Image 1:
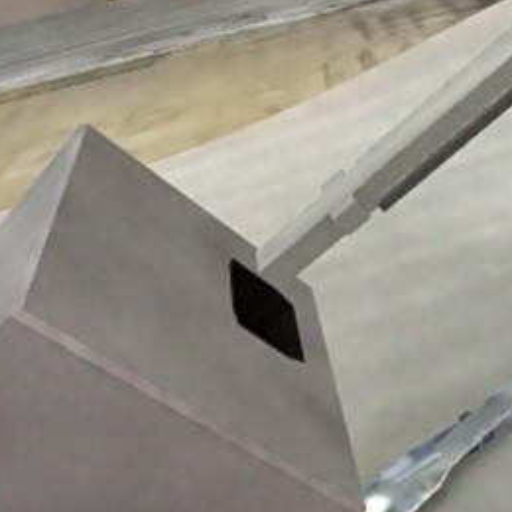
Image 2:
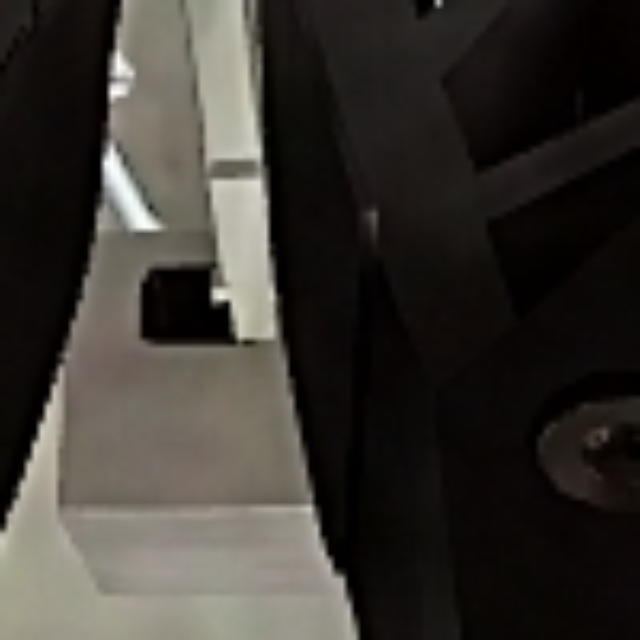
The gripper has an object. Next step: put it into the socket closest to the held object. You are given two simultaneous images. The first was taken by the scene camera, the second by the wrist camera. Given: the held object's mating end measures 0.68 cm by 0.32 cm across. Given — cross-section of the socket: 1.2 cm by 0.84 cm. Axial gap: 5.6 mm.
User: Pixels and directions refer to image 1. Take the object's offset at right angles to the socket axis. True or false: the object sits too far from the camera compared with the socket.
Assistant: False
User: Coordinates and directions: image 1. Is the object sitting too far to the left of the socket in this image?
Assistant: Yes
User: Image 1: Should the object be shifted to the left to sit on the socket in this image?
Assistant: No
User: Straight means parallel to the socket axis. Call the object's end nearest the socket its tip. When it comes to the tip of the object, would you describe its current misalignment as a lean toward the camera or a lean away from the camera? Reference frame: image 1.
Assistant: Toward
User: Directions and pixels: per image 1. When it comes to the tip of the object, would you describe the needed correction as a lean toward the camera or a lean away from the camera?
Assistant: Away
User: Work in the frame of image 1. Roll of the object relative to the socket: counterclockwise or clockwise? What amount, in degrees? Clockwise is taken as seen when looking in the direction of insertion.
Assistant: 2° counterclockwise
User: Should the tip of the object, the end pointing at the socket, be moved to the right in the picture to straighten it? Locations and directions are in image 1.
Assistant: Yes
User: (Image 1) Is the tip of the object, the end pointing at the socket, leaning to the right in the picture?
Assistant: No
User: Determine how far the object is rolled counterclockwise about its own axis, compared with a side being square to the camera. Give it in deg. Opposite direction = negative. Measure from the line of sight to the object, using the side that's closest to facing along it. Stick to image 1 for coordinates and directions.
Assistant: 27
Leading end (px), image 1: (267, 270)
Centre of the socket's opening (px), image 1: (265, 309)
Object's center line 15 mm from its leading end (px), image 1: (391, 164)
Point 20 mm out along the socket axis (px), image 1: (402, 171)
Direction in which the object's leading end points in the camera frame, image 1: [-0.76, 0.62, 0.22]
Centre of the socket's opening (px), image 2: (204, 304)
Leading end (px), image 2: (255, 327)
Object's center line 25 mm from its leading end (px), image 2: (238, 199)
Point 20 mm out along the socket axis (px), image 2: (187, 224)
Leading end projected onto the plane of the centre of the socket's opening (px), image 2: (258, 347)
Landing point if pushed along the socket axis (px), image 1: (228, 311)
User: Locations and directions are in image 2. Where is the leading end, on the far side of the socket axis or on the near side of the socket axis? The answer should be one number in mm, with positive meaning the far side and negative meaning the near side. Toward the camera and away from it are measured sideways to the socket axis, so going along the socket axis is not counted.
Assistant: -6
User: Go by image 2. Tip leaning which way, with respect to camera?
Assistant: Toward the camera.
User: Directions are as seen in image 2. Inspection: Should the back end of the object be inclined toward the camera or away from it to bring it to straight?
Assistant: The back end should be inclined 6° toward the camera.
